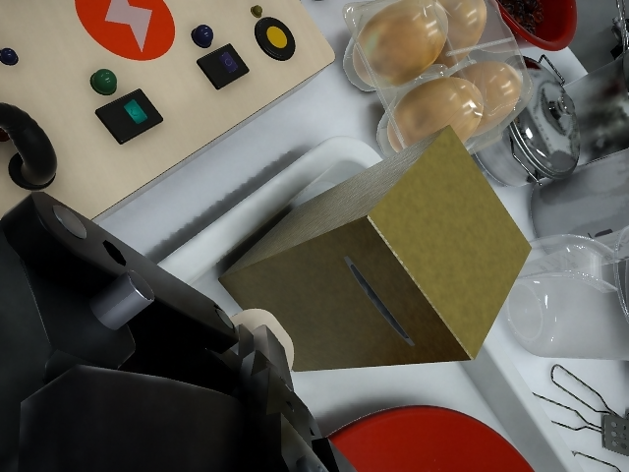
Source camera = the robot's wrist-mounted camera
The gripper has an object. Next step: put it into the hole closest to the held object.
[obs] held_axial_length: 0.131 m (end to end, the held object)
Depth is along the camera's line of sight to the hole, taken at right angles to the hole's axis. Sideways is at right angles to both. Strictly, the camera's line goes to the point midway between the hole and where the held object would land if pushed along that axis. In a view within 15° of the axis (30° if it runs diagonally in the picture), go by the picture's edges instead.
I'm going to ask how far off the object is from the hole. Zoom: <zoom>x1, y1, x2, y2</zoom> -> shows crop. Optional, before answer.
<zoom>150, 162, 460, 472</zoom>
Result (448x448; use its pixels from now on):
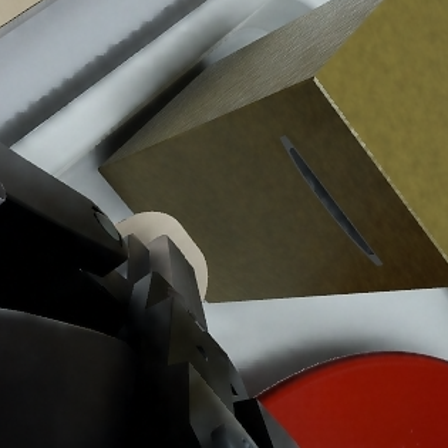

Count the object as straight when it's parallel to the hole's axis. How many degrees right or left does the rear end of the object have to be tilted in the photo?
4° right.

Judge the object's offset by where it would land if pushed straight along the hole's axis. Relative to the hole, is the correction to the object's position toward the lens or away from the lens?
Toward the lens

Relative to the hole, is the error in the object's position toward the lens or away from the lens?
Away from the lens

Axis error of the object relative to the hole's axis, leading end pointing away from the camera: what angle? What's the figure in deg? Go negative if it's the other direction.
-4
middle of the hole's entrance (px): [329, 202]
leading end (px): [189, 237]
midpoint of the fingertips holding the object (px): [144, 275]
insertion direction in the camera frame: [0.56, -0.58, 0.59]
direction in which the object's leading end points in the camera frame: [0.63, -0.57, 0.53]
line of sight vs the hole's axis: 55°
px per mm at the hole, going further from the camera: 2.5
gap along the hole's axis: 19.3 mm
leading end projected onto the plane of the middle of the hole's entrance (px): [234, 185]
